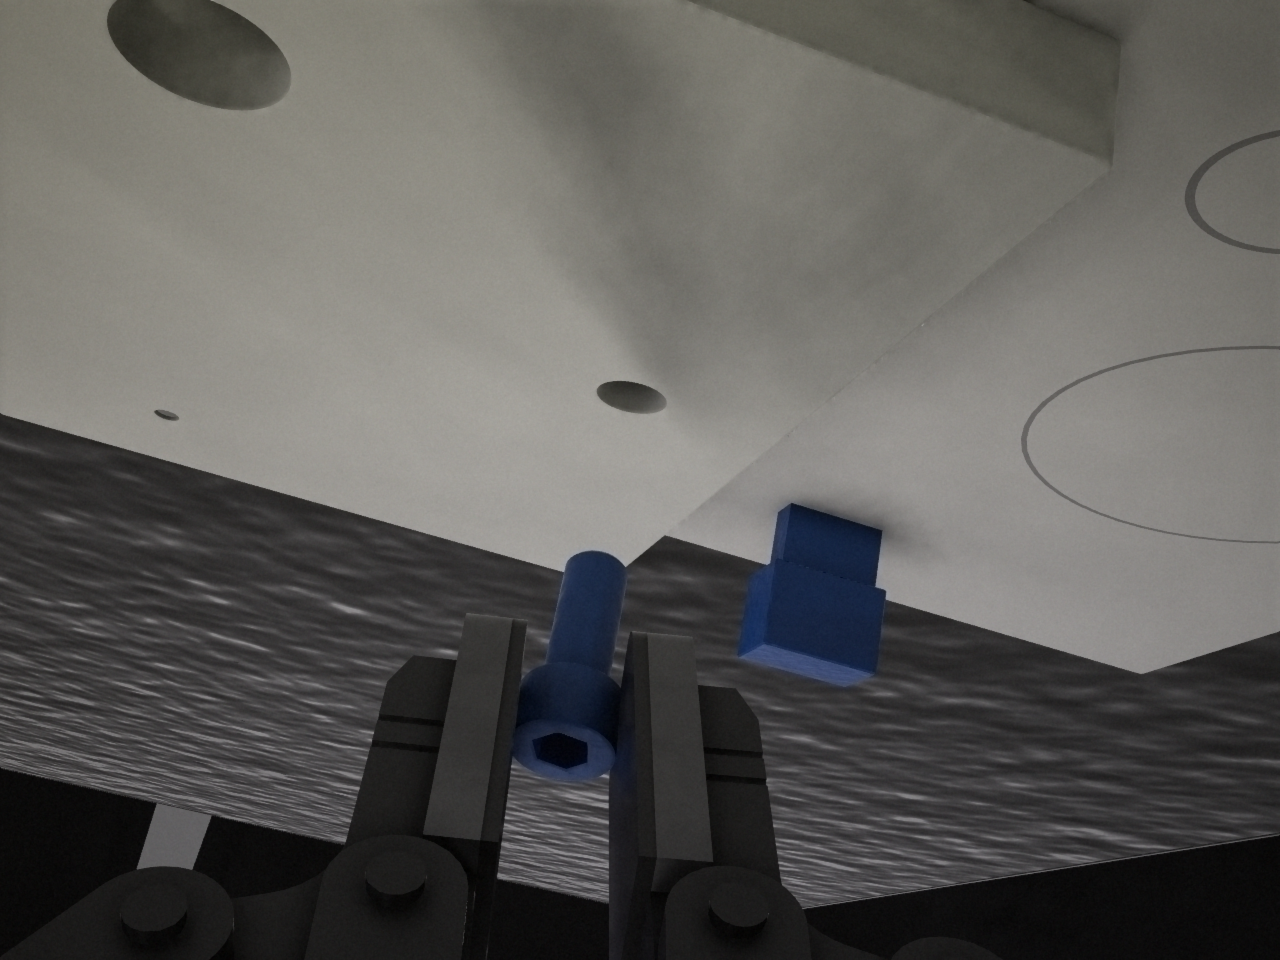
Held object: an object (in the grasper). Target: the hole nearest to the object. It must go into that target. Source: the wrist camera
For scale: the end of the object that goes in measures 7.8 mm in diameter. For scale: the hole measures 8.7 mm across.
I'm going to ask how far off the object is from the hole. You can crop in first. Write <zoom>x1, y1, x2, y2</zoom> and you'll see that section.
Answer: <zoom>360, 250, 870, 760</zoom>
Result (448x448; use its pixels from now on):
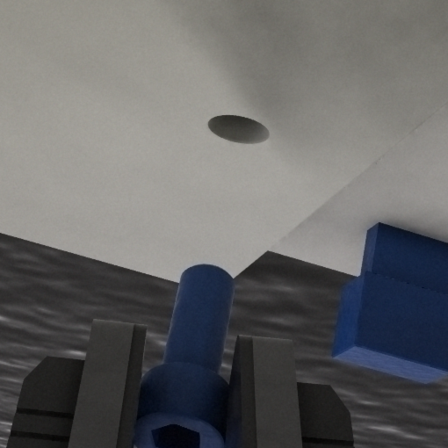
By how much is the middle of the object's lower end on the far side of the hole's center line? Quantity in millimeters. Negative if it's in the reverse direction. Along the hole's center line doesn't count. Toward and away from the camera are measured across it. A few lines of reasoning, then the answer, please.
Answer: Leading end at (208, 280), hole at (238, 130)
Gap along the axis ≈ 22.8 mm
Pushed straight in, it lands at (237, 135)
Its miss has a component of 4.9 px away from the camera
Scale that way ≈ 2.89 px/mm
Offset = 4.9 / 2.89 = 1.7 mm
Final answer: 1.7
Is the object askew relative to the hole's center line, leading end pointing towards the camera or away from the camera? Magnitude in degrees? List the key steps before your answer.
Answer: If it were straight, the object would be seen about 72° from end-on
It's seen about 50° from end-on
Its rear end leans 72 - 50 = 22° towards the camera, so its leading end points away from the camera
Final answer: away, 22 deg
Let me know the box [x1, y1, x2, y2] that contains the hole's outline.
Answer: [208, 116, 268, 144]
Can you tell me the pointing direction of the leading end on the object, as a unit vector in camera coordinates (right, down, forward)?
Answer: [0.13, -0.72, 0.69]
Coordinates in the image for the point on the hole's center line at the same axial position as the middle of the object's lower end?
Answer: (209, 276)
